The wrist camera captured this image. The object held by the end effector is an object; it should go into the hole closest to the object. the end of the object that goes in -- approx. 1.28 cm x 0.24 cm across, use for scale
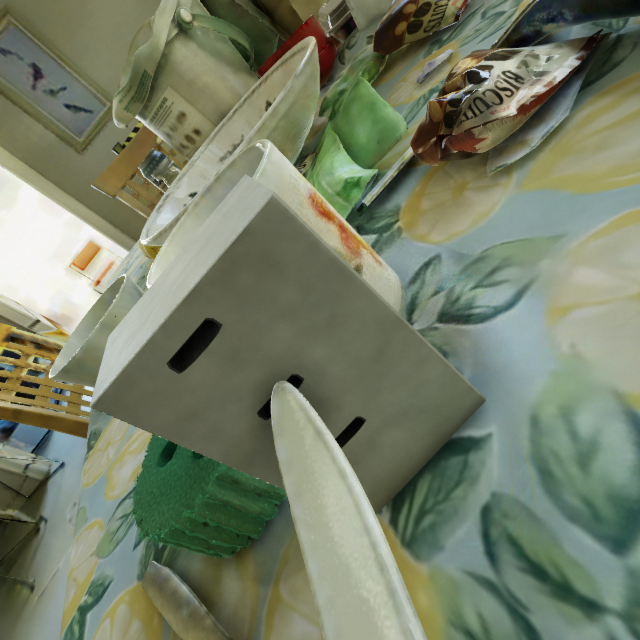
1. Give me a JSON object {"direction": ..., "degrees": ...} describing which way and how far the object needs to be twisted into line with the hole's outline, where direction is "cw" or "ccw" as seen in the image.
{"direction": "ccw", "degrees": 6}

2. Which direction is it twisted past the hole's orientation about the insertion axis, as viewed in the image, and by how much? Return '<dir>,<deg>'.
clockwise,6

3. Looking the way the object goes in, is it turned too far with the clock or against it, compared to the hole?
With it

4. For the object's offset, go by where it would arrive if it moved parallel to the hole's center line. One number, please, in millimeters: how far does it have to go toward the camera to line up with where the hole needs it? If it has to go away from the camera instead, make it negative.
-6.6 mm

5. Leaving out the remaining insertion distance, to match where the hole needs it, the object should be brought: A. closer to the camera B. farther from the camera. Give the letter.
B

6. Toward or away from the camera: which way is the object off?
Toward the camera
